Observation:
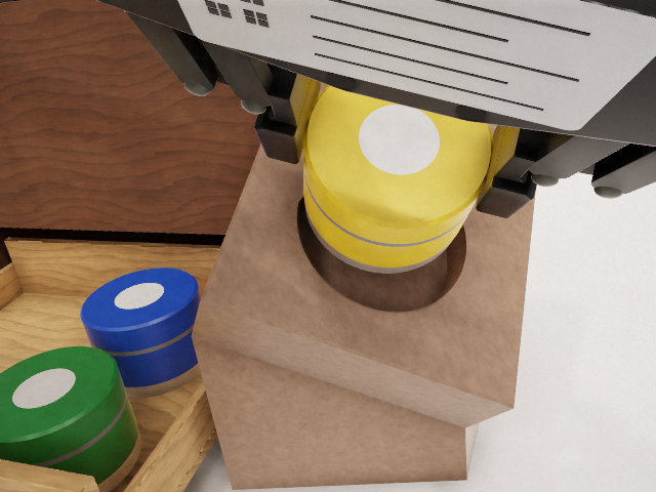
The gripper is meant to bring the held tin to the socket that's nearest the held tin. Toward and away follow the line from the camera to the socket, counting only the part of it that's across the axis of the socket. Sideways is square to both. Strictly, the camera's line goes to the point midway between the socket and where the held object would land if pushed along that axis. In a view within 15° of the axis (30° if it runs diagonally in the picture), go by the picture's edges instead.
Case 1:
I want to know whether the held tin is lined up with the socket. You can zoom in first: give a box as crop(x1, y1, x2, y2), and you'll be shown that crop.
crop(180, 30, 500, 350)
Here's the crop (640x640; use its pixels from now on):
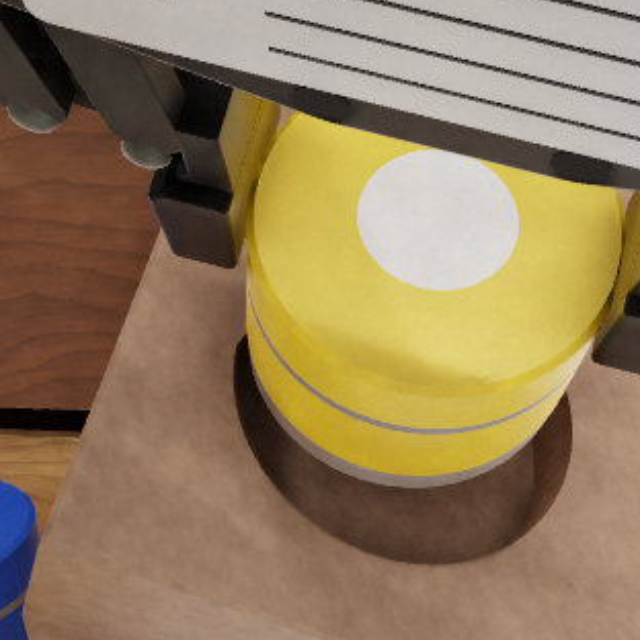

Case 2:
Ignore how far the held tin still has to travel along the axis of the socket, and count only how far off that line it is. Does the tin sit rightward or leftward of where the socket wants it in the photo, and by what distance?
Leftward, 4 mm

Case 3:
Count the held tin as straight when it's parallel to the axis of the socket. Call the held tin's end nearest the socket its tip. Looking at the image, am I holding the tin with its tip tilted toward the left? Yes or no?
No

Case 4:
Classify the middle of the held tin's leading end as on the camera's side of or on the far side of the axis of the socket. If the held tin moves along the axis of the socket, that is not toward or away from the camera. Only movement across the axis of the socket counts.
far side

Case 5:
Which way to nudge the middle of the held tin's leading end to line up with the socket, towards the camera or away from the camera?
towards

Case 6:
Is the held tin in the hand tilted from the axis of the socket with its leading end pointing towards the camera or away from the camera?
away

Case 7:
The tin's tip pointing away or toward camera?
away
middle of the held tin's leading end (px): x=407, y=338
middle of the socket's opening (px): x=408, y=395
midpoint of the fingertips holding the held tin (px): x=434, y=232
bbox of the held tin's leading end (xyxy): [248, 202, 564, 488]
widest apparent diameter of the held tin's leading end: 318 px
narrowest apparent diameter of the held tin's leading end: 283 px
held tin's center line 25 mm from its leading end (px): x=435, y=228
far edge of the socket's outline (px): x=487, y=282
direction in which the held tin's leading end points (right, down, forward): [-0.03, 0.37, 0.93]
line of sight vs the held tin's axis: 27 deg
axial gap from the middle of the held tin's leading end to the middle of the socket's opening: 7 mm
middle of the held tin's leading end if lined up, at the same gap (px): x=428, y=369
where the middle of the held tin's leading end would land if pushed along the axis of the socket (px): x=388, y=366
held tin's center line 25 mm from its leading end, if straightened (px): x=490, y=216
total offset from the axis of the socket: 4 mm
